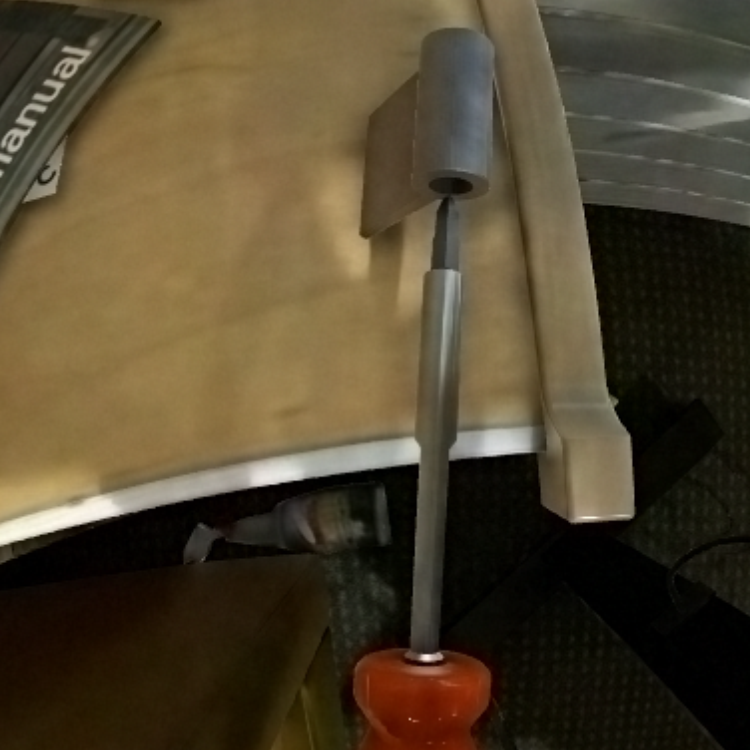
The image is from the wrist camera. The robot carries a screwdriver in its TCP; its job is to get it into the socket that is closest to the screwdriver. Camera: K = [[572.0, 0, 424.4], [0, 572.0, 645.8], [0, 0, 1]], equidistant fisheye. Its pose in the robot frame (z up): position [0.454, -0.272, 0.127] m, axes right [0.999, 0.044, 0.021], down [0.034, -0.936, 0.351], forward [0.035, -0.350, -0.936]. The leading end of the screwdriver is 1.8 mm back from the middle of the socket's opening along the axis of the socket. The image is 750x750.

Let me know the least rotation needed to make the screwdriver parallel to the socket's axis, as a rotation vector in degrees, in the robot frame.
[8, 0, 1]

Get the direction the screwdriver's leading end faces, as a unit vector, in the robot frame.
[0.01, 0.99, -0.14]

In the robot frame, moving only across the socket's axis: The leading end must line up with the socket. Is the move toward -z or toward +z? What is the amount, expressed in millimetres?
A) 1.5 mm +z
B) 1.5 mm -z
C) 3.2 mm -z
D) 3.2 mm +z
D

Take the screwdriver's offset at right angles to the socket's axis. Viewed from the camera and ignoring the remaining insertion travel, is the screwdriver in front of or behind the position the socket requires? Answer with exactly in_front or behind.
behind

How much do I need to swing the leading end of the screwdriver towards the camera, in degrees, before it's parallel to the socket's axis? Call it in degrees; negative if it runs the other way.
+8.3

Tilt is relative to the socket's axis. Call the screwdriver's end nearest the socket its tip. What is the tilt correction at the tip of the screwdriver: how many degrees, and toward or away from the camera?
8.3° toward the camera
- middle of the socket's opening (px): (450, 186)
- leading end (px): (448, 198)
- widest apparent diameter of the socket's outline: 45 px
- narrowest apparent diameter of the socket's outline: 17 px
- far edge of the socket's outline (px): (450, 194)
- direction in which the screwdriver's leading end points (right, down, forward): [0.05, -0.98, -0.21]
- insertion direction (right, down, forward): [0.04, -0.94, -0.35]
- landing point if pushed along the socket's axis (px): (448, 191)
